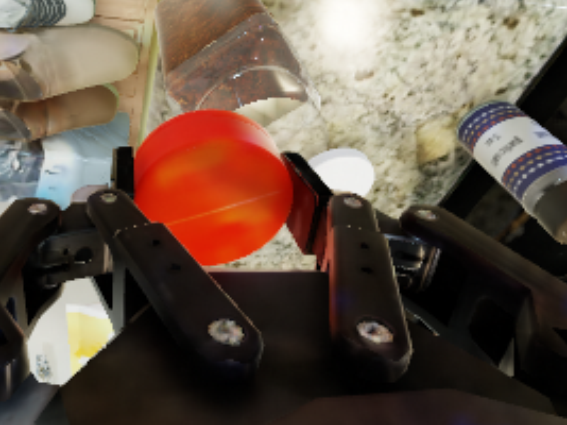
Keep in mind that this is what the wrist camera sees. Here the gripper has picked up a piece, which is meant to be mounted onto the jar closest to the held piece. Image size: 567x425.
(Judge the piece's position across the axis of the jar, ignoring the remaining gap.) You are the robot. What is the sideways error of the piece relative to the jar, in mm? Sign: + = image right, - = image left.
-24.5 mm

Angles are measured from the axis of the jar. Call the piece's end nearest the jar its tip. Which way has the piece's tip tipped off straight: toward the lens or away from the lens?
Away from the lens, by 7°.

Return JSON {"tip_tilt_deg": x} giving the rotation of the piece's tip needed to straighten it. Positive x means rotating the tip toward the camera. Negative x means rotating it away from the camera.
{"tip_tilt_deg": 7}

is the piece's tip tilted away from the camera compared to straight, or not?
yes
